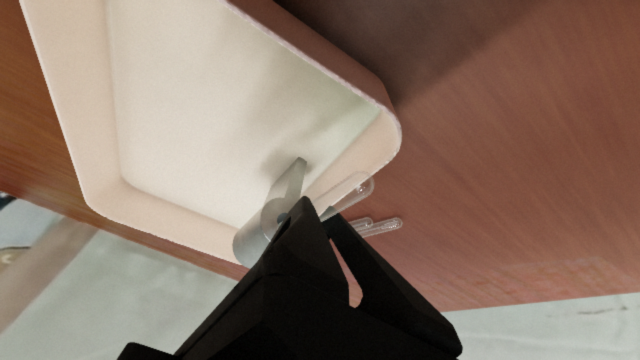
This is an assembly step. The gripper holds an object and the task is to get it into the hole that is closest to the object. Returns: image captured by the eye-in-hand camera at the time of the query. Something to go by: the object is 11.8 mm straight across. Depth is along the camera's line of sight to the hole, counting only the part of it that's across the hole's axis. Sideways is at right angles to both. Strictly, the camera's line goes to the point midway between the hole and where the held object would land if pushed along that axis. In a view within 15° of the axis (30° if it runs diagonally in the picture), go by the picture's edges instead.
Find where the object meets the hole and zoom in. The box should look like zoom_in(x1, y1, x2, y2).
zoom_in(230, 180, 330, 280)
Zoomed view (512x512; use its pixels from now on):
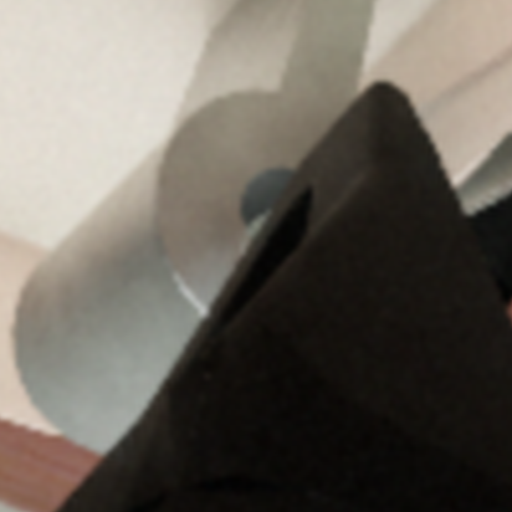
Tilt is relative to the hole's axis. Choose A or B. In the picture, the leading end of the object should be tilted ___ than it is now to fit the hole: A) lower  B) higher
A
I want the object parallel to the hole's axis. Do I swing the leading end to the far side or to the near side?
near side
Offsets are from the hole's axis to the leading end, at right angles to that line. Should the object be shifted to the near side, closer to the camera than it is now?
No
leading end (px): (285, 259)
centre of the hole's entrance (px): (287, 214)
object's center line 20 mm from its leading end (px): (369, 207)
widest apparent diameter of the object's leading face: 100 px
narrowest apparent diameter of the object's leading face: 86 px
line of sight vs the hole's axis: 36°
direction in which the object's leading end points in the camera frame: [-0.55, 0.43, 0.72]
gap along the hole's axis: 0.0081 m
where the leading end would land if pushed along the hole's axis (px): (254, 282)
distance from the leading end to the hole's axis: 0.0108 m
